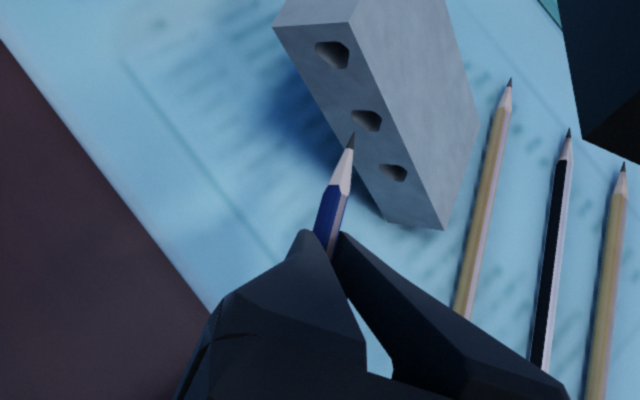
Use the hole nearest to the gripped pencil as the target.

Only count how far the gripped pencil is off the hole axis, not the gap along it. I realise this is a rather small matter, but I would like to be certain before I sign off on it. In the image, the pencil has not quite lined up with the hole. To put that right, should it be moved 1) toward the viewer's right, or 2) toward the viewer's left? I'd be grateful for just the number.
1
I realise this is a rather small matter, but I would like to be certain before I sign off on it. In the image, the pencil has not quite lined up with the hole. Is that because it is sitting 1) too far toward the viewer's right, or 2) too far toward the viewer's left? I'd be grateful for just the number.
2
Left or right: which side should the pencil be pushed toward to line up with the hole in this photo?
right
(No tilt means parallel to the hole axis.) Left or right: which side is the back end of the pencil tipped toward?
Right
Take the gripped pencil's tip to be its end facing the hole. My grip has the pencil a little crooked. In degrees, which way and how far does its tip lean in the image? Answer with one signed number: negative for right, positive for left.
8°
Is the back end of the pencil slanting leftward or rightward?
It slants rightward.
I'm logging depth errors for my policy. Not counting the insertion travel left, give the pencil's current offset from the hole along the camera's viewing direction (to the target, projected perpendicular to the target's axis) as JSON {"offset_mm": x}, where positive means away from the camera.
{"offset_mm": 2}
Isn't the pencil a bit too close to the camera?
No
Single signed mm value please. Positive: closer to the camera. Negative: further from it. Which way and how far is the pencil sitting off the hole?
-2
